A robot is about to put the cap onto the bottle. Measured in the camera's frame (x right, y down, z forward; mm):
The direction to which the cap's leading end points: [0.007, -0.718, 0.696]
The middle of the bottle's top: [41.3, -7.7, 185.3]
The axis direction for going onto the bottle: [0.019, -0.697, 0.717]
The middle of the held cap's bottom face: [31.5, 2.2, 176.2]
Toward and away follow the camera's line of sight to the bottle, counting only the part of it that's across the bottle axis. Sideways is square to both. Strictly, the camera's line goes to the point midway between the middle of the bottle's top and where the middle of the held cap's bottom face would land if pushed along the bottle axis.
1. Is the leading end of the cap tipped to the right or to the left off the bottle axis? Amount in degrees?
0.2 degrees left

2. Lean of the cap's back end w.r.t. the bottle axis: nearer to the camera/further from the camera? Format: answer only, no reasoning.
further

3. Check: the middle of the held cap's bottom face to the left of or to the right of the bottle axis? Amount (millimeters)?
9 mm left
